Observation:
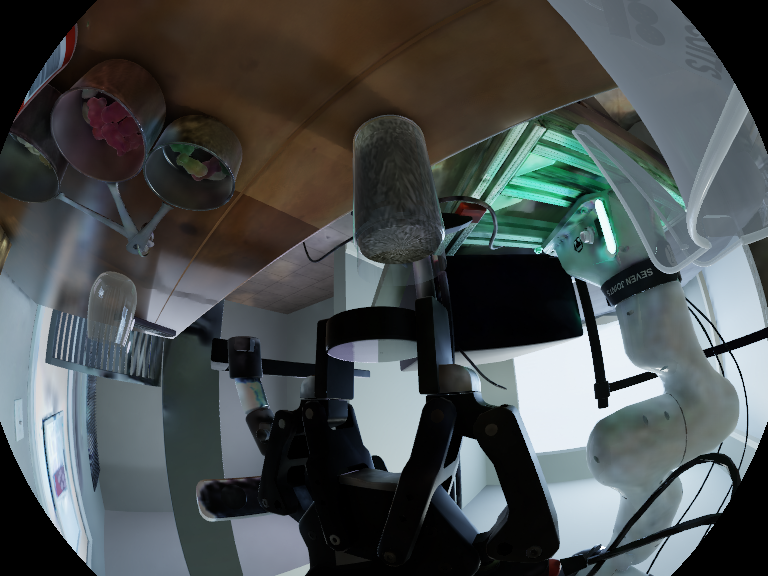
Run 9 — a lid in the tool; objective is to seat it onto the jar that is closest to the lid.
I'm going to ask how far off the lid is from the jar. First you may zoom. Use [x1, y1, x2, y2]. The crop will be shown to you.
[260, 180, 510, 430]
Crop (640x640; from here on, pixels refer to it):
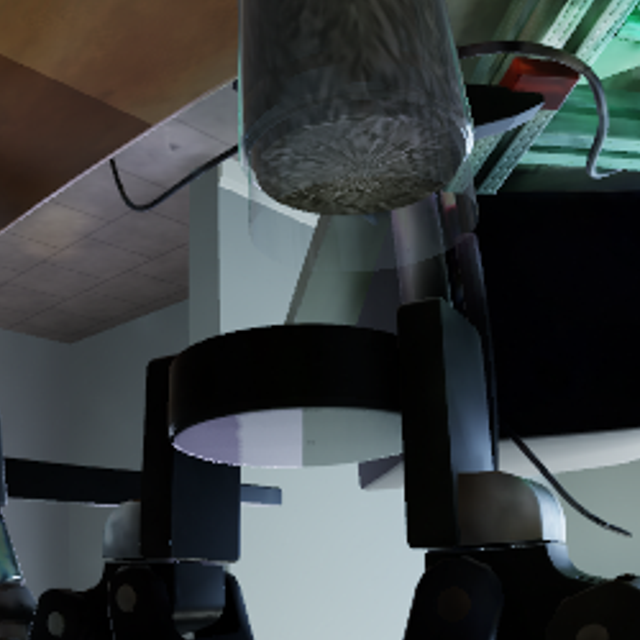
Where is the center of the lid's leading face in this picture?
(300,373)
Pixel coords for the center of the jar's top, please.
(359,171)
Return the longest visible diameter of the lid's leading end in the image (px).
261
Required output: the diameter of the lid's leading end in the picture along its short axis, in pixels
86
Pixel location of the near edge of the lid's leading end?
(289,322)
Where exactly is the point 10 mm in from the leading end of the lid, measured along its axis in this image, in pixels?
(302,428)
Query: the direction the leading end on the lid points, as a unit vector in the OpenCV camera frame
[-0.04, -0.89, 0.45]
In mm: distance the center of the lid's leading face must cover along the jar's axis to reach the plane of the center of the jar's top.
34.9 mm
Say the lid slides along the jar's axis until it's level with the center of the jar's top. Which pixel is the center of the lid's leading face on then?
(290,192)
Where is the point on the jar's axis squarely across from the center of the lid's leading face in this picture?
(377,358)
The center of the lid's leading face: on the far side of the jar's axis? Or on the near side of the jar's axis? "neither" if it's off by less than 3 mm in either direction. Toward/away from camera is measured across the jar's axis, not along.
far side
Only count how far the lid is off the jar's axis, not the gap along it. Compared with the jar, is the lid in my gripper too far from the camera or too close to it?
It's too far from the camera.
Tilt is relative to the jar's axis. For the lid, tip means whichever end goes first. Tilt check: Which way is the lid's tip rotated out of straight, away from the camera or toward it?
The tip is rotated 6° away from the camera.
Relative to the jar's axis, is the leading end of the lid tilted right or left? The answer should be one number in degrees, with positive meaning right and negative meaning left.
1
